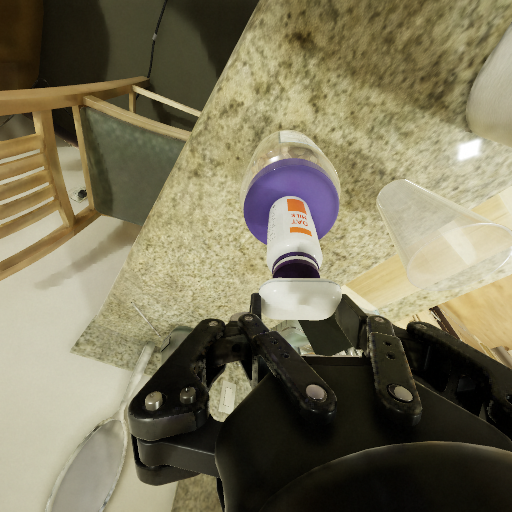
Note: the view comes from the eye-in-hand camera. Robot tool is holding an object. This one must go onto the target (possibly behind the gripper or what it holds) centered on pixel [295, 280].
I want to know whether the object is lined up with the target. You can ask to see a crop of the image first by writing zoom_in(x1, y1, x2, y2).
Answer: zoom_in(270, 250, 370, 350)
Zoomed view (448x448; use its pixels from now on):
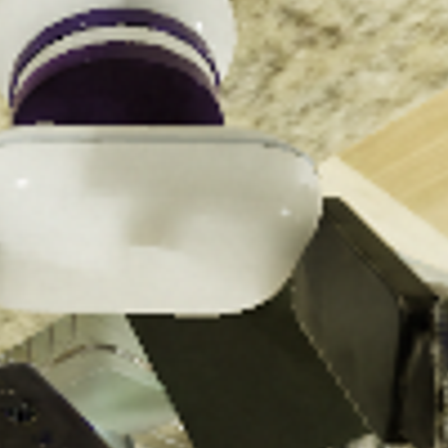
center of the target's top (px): [116, 136]
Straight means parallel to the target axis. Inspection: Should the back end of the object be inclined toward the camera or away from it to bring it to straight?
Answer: The back end should be inclined 9° toward the camera.
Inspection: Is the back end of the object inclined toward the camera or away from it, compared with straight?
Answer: The back end is inclined 9° away from the camera.
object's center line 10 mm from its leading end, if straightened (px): [126, 223]
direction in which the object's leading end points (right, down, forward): [0.03, -0.76, 0.65]
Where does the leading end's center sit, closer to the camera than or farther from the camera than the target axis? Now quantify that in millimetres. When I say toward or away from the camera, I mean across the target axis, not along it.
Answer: 0.0 mm
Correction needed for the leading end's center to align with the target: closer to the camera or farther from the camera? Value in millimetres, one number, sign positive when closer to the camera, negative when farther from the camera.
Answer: 0.0
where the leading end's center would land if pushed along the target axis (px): [117, 136]
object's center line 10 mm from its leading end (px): [127, 228]
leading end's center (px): [121, 177]
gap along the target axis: 9.6 mm
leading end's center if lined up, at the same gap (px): [120, 177]
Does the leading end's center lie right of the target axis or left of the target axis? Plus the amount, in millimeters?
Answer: 0.2 mm right
